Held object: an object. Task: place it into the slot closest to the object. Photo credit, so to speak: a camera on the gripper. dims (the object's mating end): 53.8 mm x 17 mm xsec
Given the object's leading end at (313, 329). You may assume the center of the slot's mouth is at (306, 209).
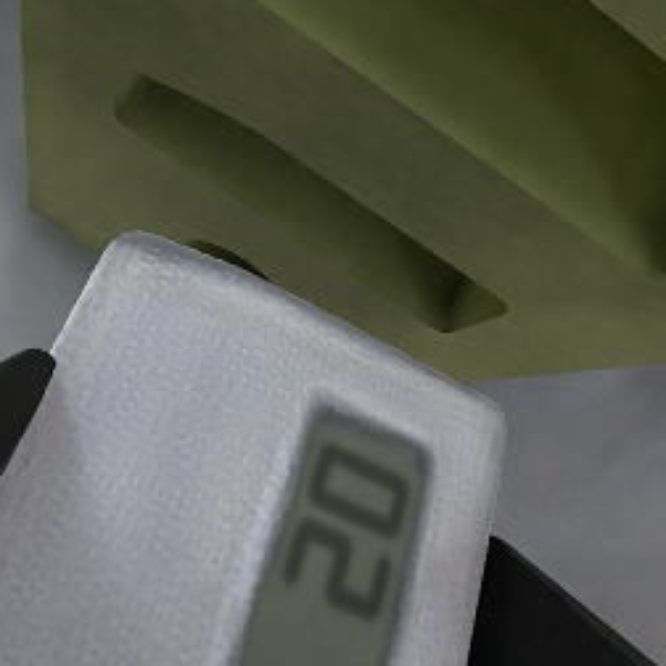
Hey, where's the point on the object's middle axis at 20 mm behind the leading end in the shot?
(258, 489)

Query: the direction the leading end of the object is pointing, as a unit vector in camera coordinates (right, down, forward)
[0.34, -0.83, 0.45]

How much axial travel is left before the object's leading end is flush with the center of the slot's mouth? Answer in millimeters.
11 mm

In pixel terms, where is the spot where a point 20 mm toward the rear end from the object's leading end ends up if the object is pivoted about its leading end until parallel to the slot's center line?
(236, 480)

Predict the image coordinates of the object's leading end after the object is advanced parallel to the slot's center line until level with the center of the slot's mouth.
(350, 255)

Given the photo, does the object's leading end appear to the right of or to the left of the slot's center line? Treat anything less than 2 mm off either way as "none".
right

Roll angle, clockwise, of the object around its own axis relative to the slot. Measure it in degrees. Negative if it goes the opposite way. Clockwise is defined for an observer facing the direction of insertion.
1

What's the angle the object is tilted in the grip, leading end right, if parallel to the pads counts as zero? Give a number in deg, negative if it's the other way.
0

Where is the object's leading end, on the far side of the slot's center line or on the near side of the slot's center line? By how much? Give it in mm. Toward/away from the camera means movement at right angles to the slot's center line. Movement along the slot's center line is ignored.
6 mm to the far side

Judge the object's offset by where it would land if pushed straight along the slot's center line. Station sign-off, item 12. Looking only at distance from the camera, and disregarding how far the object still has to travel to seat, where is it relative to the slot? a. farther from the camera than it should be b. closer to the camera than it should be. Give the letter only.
a

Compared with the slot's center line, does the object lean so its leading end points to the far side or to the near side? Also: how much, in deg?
4° to the far side

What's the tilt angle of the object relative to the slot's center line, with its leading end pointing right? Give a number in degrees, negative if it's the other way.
-7

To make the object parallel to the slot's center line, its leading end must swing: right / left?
right

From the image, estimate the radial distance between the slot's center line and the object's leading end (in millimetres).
10
